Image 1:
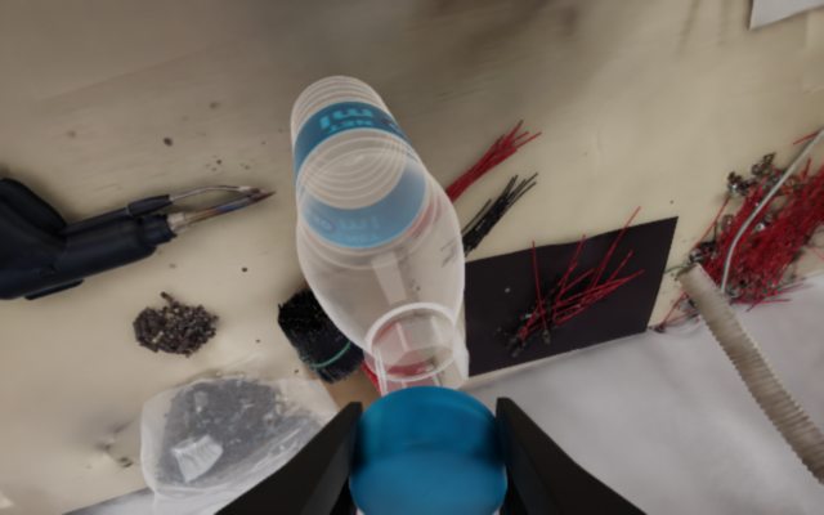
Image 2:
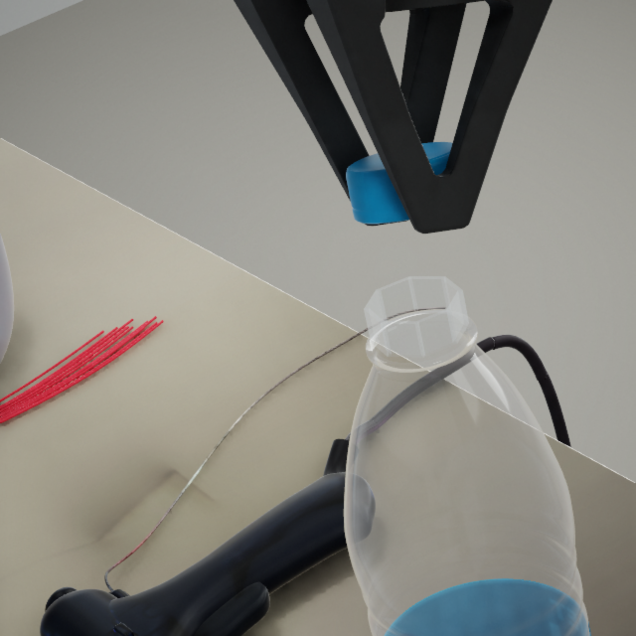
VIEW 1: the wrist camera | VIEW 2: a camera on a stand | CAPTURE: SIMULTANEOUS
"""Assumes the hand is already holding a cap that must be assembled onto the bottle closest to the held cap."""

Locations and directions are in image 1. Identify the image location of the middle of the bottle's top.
(425, 376)

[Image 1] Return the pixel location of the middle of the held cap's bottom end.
(427, 436)

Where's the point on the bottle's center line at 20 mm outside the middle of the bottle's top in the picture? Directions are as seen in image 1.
(446, 438)

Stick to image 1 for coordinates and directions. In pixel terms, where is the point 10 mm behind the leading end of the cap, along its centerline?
(427, 476)

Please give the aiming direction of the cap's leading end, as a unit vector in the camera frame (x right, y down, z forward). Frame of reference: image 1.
[0.02, -0.50, 0.87]

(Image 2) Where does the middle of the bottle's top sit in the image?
(412, 299)

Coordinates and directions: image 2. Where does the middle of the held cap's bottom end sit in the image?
(413, 207)

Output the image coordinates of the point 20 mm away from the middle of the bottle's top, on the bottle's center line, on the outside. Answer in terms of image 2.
(399, 235)

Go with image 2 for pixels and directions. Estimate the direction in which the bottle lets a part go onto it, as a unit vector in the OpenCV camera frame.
[0.19, 0.86, 0.48]

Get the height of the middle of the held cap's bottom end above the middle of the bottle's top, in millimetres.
23

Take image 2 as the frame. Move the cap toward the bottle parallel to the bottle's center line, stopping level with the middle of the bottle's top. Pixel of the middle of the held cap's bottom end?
(428, 282)

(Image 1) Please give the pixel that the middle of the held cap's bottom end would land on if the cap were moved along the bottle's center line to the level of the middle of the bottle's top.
(404, 361)

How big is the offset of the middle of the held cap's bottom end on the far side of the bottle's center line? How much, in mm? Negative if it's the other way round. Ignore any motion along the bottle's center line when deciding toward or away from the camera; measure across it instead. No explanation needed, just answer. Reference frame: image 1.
-9

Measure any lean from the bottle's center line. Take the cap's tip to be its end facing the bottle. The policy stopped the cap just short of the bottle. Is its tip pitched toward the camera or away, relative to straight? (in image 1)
Its tip is pitched away from the camera.

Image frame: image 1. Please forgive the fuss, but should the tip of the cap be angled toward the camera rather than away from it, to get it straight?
Yes

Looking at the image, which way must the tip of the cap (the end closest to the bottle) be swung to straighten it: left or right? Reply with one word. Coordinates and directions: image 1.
left

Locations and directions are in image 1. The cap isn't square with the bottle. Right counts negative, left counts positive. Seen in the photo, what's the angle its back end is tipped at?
13.4°

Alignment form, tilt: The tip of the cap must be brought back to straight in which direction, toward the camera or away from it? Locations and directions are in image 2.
The tip must be brought back 15.5° away from the camera.

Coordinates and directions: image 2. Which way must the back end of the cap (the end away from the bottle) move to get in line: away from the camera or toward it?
Toward it
